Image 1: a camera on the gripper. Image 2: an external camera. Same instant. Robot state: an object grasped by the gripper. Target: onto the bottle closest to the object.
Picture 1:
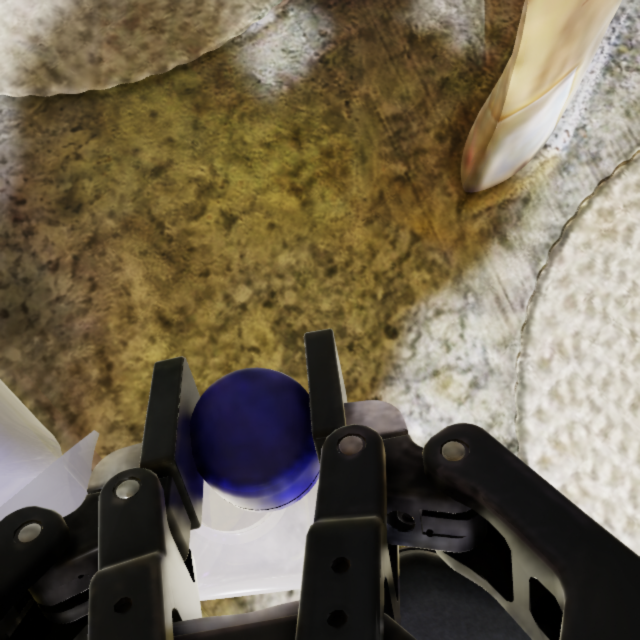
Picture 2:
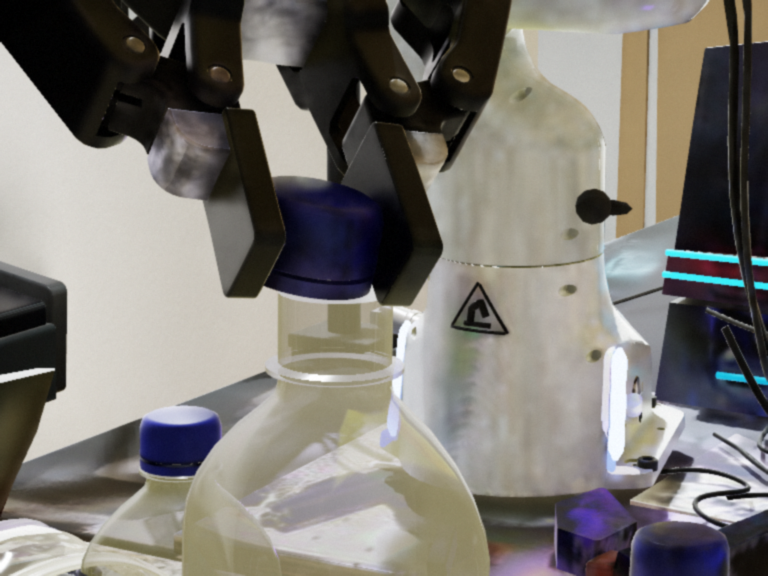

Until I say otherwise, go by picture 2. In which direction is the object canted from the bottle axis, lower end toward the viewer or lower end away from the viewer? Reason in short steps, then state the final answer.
Lower end at x=302, y=276
20 mm back along its center line: x=319, y=189
If it were straight, that would be at x=301, y=186
The difference has a component of 1.3 px toward the viewer
At about 0.74 px/mm, that's 1.3 / 0.74 = 1.8 mm
Its rear end leans asin(1.8 / 20) = 5° that way, so its lower end points away from the viewer
So: away
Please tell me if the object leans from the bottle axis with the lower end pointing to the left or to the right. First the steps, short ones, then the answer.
Lower end at x=302, y=276
20 mm back along its center line: x=319, y=189
If it were straight, that would be at x=301, y=186
The difference has a component of 17.1 px to the right
At about 4.59 px/mm, that's 17.1 / 4.59 = 3.7 mm
Its rear end leans asin(3.7 / 20) = 11° that way, so its lower end points to the left
So: left
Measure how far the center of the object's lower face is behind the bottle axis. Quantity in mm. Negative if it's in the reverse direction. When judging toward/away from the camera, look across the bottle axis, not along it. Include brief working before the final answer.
Lower end at x=302, y=276, bottle at x=335, y=290
Gap along the axis ≈ 5.0 mm
Pushed straight on, it lands at x=302, y=298
Its miss has a component of 7.8 px toward the viewer
Scale that way ≈ 0.94 px/mm
Offset = 7.8 / 0.94 = 8.3 mm
So: -8.3
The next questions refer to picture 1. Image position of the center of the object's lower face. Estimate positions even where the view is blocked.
x=265, y=448
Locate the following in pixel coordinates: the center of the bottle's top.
x=229, y=476
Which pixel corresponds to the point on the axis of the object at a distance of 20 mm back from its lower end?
x=249, y=427
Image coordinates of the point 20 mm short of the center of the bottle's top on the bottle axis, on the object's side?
x=223, y=469
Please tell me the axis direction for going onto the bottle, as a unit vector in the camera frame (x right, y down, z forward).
[-0.05, 0.28, 0.96]
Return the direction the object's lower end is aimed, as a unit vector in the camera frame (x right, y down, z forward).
[0.11, 0.40, 0.91]
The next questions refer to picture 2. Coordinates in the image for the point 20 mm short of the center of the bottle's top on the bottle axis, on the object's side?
x=335, y=202
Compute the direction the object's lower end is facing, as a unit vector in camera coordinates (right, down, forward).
[-0.19, 0.94, 0.28]
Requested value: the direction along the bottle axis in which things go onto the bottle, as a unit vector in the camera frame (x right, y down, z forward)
[0.00, 0.98, 0.21]
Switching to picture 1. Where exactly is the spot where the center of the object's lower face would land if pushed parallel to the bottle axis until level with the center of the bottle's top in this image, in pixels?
x=265, y=451
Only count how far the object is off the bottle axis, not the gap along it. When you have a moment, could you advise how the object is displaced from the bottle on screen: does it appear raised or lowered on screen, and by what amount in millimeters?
Raised, 6.4 mm
